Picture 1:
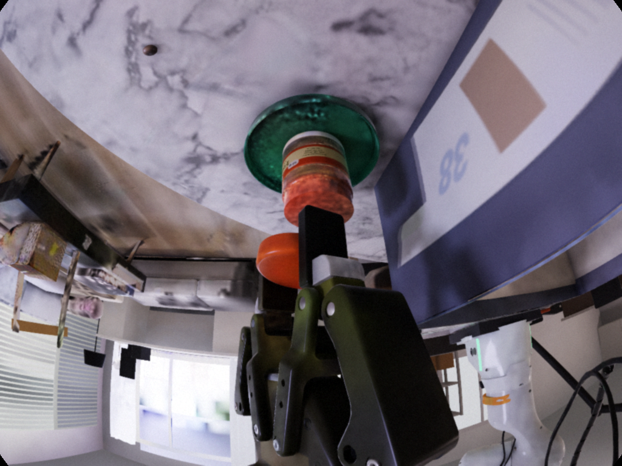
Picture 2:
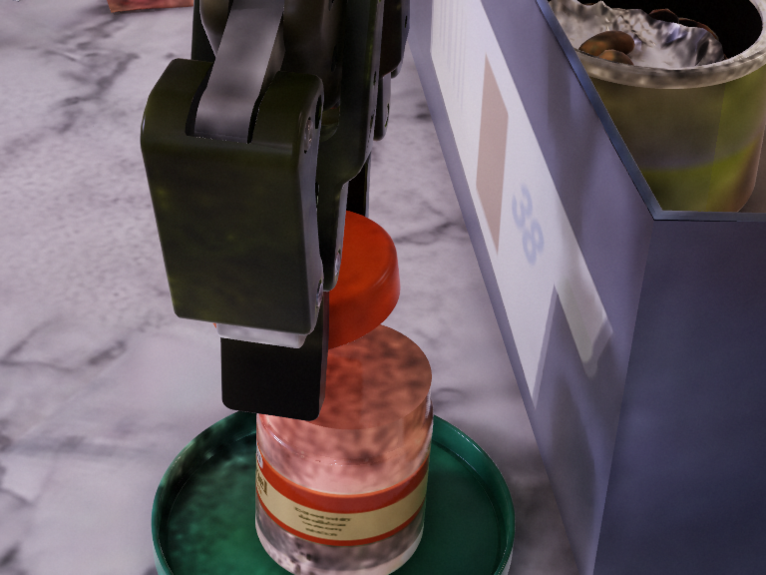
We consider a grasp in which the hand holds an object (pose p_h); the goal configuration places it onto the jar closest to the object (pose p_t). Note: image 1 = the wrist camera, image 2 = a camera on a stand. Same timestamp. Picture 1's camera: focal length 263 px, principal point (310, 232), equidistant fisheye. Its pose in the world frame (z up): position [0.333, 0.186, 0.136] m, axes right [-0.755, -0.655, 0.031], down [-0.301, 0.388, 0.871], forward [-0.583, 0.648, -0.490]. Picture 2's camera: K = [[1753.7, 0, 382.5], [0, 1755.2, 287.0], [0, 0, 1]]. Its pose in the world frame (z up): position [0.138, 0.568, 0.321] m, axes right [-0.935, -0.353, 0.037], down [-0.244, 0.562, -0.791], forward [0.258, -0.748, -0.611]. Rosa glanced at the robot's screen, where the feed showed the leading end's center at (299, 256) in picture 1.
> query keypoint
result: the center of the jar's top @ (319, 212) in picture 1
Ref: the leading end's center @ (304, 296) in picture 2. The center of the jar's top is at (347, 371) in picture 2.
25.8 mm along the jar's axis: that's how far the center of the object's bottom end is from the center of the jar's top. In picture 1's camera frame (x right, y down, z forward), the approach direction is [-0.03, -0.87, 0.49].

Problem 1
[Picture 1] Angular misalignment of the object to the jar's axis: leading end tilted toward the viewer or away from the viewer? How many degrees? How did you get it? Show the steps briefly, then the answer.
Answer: Leading end at (299, 256)
10 mm back along its center line: (297, 273)
If it were straight, that would be at (300, 274)
The difference has a component of 0.6 px toward the viewer
At about 0.7 px/mm, that's 0.6 / 0.7 = 0.9 mm
Its tail end leans asin(0.9 / 10) = 5° that way, so its leading end points away from the viewer
Answer: away, 5 degrees
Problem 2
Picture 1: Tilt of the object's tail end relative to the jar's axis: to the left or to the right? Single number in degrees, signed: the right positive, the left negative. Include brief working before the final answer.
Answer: Leading end at (299, 256)
10 mm back along its center line: (297, 273)
If it were straight, that would be at (300, 274)
The difference has a component of 2.6 px to the left
At about 1.99 px/mm, that's 2.6 / 1.99 = 1.3 mm
Its tail end leans asin(1.3 / 10) = 7° that way, so its leading end points to the right
Answer: -7
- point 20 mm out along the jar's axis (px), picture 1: (321, 244)
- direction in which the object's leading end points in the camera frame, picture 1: [0.10, -0.82, 0.56]
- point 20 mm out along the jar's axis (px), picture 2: (349, 304)
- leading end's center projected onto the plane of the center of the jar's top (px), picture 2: (303, 383)
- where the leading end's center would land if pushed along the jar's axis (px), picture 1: (299, 214)
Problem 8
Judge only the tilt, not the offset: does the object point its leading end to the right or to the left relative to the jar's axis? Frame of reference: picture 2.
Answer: right
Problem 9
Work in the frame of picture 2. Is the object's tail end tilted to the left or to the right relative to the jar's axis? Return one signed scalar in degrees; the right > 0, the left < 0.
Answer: -9
